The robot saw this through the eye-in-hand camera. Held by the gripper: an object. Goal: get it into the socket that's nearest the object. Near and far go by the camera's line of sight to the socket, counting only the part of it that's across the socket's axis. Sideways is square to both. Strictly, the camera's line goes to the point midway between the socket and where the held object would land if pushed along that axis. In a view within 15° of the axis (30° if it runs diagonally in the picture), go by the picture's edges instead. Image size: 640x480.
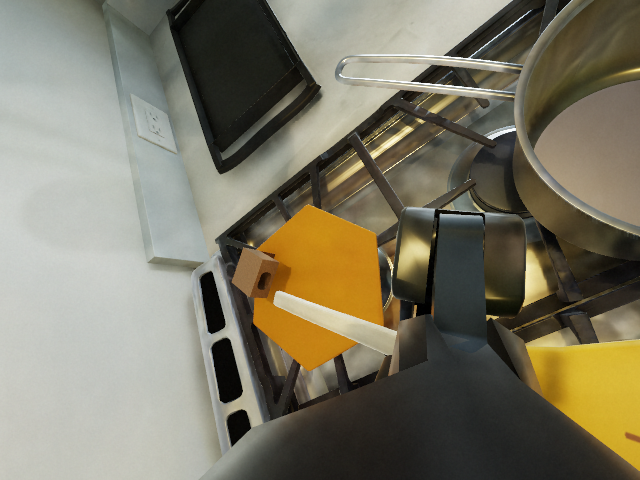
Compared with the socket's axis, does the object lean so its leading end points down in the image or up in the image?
down

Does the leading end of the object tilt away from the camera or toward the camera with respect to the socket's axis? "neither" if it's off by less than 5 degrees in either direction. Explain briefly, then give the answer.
Leading end at (276, 297)
50 mm back along its center line: (305, 309)
If it were straight, that would be at (307, 320)
The difference has a component of 7.0 px toward the camera
At about 0.74 px/mm, that's 7.0 / 0.74 = 9.5 mm
Its rear end leans asin(9.5 / 50) = 11° that way, so its leading end points away from the camera
So: away

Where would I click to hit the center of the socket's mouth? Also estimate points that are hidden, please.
(264, 281)

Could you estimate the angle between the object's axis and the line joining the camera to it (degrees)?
33 degrees

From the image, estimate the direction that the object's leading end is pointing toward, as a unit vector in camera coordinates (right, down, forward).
[-0.63, -0.04, 0.78]

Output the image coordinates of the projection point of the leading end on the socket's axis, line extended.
(278, 291)

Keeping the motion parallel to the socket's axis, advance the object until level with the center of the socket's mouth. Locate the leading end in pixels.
(262, 287)
